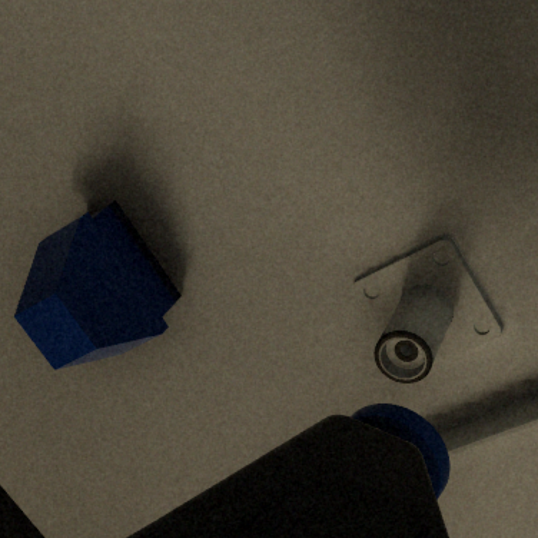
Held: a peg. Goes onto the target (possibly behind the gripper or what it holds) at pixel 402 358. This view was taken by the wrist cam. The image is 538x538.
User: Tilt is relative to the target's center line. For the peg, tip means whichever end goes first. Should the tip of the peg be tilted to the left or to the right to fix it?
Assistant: The tip should be tilted to the left.

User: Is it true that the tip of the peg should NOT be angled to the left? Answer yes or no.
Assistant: no

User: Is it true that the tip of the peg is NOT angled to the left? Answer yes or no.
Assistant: yes

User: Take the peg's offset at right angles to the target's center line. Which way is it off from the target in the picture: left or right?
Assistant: Right

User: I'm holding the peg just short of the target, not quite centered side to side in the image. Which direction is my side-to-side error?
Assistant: Rightward.

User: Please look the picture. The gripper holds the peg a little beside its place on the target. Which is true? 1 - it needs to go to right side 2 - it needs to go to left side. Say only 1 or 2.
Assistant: 2

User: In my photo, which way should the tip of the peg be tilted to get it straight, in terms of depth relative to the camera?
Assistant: Toward the camera

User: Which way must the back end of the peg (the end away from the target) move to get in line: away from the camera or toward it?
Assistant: Away from the camera
